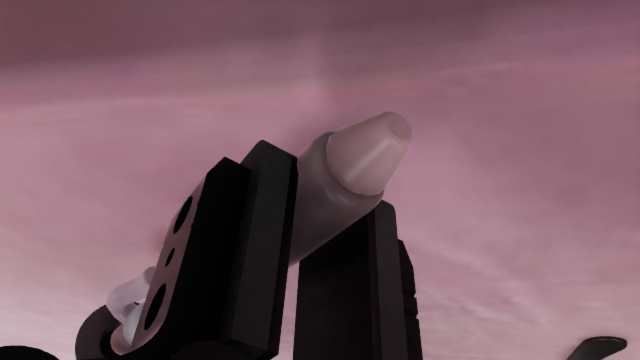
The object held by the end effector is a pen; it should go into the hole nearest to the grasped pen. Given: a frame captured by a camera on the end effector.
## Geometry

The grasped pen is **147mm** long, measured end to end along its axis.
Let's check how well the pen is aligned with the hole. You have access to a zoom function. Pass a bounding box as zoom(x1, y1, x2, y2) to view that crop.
zoom(80, 260, 180, 360)
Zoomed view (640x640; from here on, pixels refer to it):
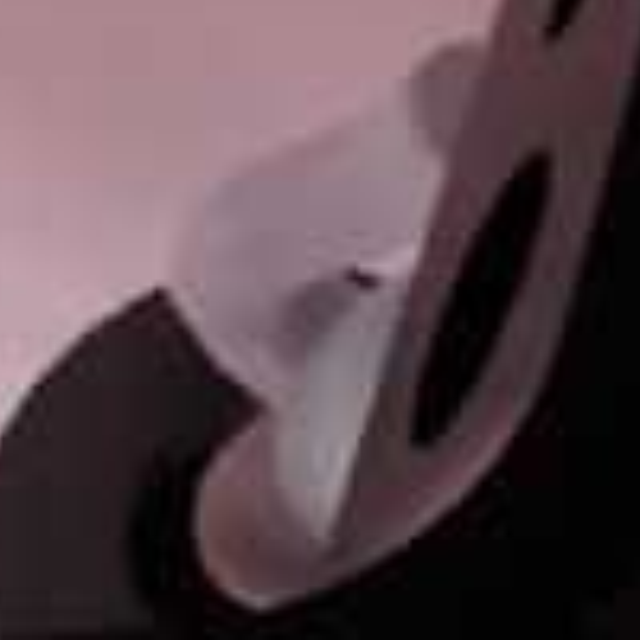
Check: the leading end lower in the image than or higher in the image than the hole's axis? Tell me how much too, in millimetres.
lower, 0.3 mm
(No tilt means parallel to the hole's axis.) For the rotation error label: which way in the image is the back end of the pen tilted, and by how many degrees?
Right, 12°
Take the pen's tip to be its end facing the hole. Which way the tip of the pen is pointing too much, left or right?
It points too much to the left.
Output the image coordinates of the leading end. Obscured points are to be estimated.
(288, 519)
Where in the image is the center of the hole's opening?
(267, 525)
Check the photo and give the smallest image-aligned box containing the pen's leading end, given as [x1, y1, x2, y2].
[188, 422, 385, 619]
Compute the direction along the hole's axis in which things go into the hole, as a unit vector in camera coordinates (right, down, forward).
[-0.36, 0.47, 0.80]
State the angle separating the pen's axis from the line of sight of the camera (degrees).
18°
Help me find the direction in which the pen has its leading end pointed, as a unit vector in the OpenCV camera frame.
[-0.55, 0.43, 0.72]
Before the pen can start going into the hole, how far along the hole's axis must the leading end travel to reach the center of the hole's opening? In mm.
Unclear when looking along the axis: about 0 to 11 mm. A look from the side would settle it.
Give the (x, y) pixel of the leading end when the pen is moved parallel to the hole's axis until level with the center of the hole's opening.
(285, 532)
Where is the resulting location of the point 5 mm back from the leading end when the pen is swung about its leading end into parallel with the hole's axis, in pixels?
(294, 499)
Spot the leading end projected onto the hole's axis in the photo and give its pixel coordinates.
(270, 512)
